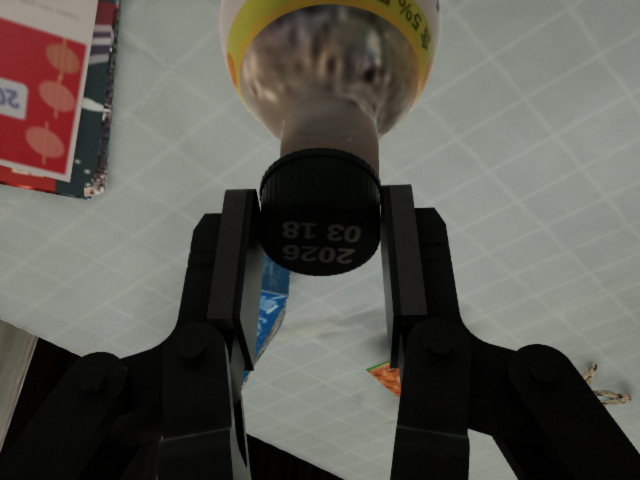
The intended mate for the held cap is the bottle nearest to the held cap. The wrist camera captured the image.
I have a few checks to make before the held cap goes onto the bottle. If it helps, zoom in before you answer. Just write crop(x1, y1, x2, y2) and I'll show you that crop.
crop(200, 50, 430, 280)
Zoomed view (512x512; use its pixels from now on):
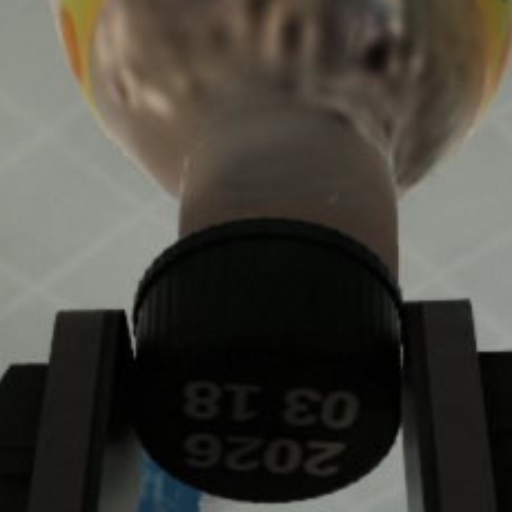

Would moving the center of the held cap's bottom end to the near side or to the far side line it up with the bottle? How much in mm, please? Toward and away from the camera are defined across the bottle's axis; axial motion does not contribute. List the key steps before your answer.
Leading end at x=269, y=314, bottle at x=287, y=282
Gap along the axis ≈ 2.4 mm
Pushed straight on, it lands at x=269, y=299
Its miss has a component of 16.7 px to the far side
Scale that way ≈ 6.19 px/mm
Offset = 16.7 / 6.19 = 2.7 mm
=> 2.7 mm to the near side
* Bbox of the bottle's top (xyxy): [176, 199, 398, 356]
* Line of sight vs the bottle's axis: 46 degrees
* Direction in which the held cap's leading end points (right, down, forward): [0.01, -0.78, 0.63]
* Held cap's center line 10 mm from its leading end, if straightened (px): x=268, y=381
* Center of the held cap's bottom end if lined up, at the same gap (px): x=288, y=297
